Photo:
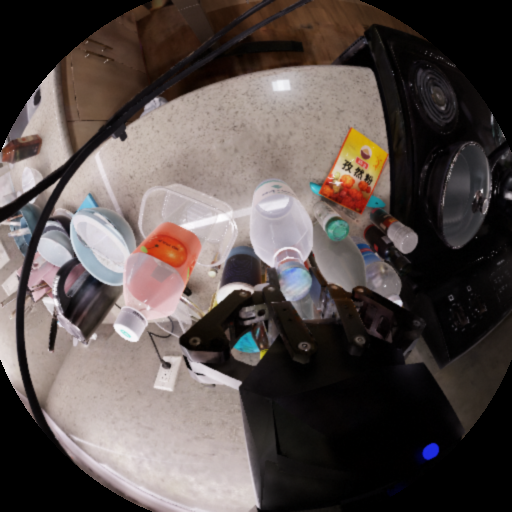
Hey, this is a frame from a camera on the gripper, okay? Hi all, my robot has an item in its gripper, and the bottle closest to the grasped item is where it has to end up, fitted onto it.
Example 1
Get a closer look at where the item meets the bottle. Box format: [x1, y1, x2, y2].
[250, 220, 350, 320]
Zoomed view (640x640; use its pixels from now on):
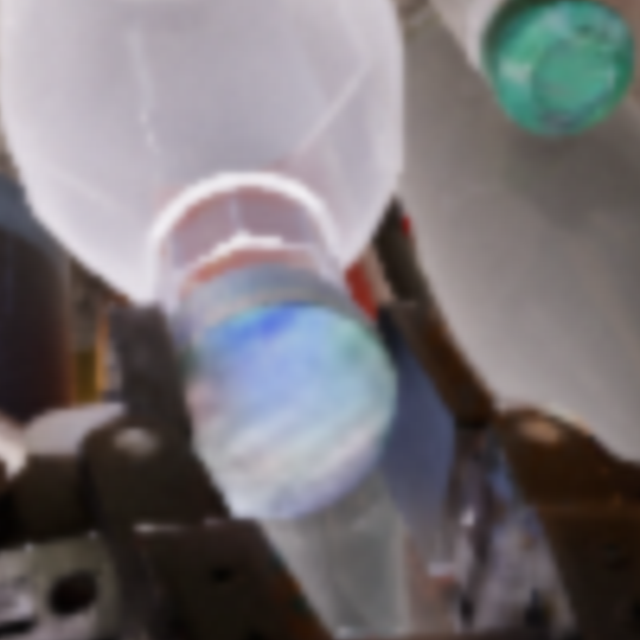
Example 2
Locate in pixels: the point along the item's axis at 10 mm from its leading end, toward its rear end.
[276, 402]
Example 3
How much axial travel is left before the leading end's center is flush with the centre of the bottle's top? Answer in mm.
6 mm
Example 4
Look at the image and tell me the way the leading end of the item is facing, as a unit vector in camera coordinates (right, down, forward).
[0.00, -0.30, 0.95]
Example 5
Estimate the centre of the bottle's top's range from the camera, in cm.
17.4 cm
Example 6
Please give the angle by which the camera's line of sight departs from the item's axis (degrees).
26
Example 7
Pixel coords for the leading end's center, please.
[264, 372]
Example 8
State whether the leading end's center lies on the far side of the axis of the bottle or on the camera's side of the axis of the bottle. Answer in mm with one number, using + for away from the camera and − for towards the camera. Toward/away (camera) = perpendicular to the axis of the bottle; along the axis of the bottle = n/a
6
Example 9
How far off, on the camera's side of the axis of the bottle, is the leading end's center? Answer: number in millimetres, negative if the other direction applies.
-6
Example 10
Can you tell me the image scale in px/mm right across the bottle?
7.0
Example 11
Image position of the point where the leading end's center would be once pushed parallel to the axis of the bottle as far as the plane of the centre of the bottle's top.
[258, 346]
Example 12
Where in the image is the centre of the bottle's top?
[254, 314]
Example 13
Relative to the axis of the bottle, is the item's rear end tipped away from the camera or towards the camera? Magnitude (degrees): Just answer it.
15 deg towards
